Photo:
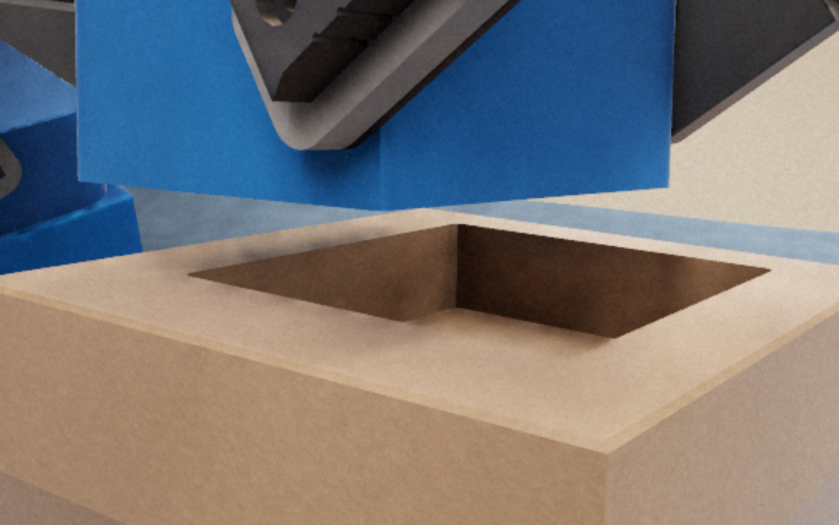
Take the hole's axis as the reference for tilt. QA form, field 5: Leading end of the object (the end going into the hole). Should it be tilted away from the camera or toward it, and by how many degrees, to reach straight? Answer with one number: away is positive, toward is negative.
3°
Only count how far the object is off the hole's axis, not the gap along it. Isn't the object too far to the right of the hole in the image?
No
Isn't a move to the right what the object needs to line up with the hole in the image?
Yes
